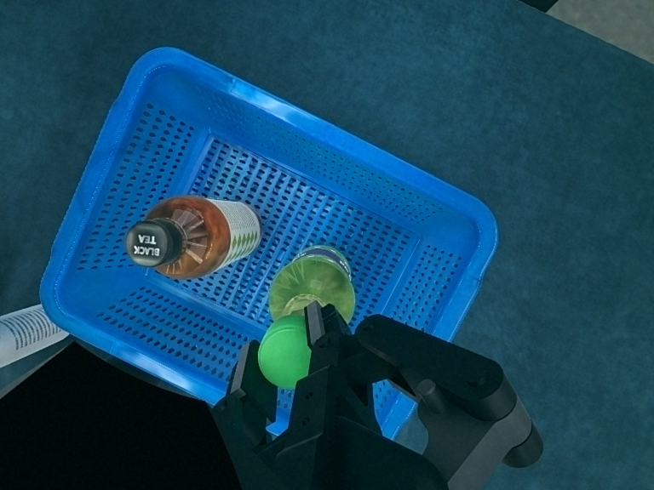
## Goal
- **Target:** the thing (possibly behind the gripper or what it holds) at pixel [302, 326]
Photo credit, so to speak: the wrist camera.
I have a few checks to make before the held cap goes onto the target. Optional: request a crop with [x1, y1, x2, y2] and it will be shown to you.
[220, 250, 360, 390]
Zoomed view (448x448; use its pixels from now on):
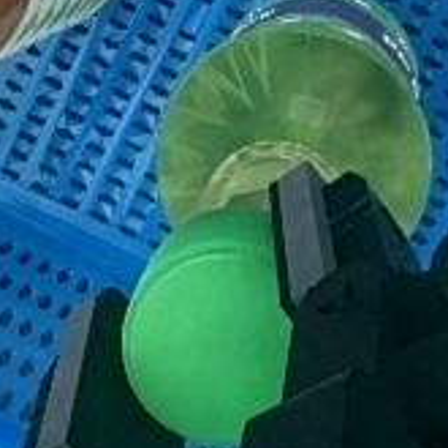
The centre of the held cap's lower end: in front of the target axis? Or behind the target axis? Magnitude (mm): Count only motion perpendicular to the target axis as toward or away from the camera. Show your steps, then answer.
Leading end at [240, 303], target at [265, 244]
Gap along the axis ≈ 38.2 mm
Pushed straight on, it lands at [266, 229]
Its miss has a component of 14.2 px toward the viewer
Scale that way ≈ 5.22 px/mm
Offset = 14.2 / 5.22 = 2.7 mm
Answer: In front, 2.7 mm
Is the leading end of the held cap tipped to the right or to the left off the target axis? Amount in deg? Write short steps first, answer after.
Leading end at [240, 303]
10 mm back along its center line: [231, 327]
If it were straight, that would be at [231, 328]
The difference has a component of 0.5 px to the left
At about 6.84 px/mm, that's 0.5 / 6.84 = 0.1 mm
Its rear end leans asin(0.1 / 10) = 1° that way, so its leading end points to the right
Answer: Right, 1 degree
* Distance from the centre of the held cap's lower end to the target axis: 2.8 mm
